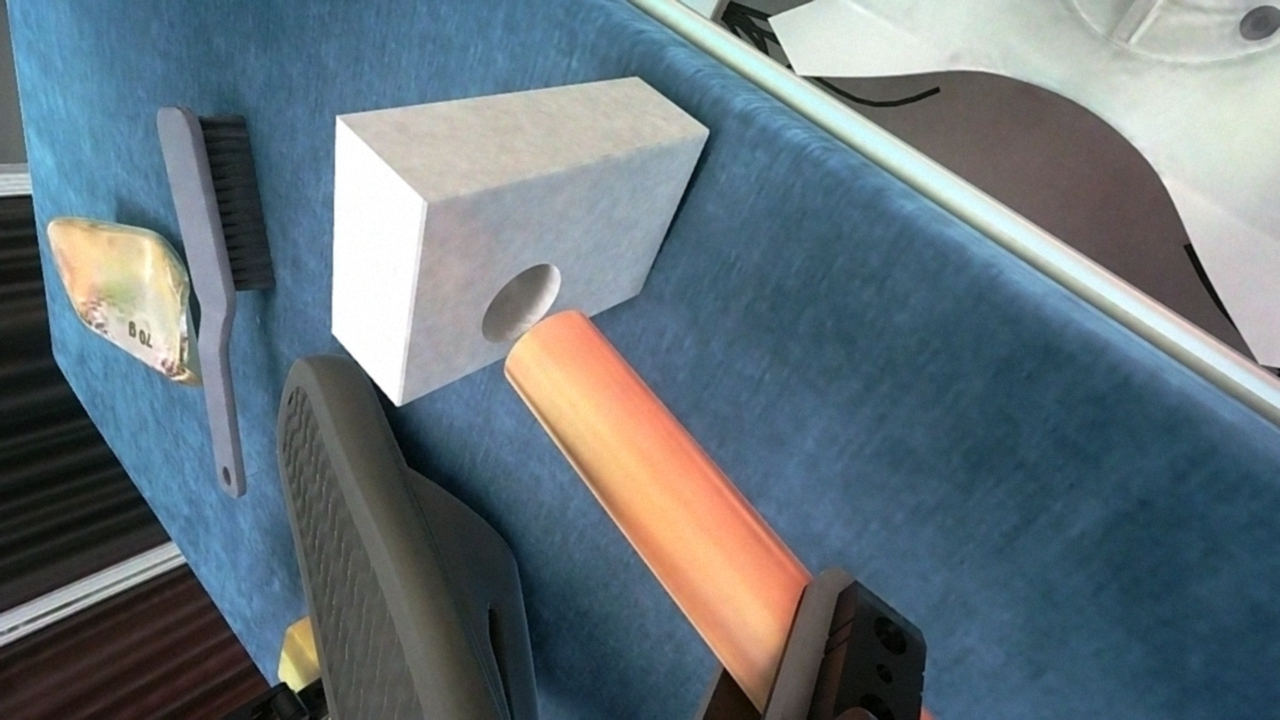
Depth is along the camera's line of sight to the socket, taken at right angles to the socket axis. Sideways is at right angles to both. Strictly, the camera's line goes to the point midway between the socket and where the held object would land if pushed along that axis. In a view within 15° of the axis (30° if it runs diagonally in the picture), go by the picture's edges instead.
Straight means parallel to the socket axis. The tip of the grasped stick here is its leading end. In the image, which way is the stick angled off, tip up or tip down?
Tip up
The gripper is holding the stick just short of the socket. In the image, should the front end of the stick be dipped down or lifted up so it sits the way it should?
down
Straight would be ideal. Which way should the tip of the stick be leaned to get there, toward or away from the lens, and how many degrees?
Toward the lens, 2°
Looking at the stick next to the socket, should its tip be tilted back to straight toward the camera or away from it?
Its tip should be tilted back toward the camera.
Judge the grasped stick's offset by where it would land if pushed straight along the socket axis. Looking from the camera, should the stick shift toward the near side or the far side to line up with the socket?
Far side
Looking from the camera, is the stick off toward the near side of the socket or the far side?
Near side
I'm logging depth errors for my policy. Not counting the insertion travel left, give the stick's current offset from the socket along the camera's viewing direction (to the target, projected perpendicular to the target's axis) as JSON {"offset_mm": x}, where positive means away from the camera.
{"offset_mm": -3}
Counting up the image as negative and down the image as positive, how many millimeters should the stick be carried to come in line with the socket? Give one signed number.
-3 mm
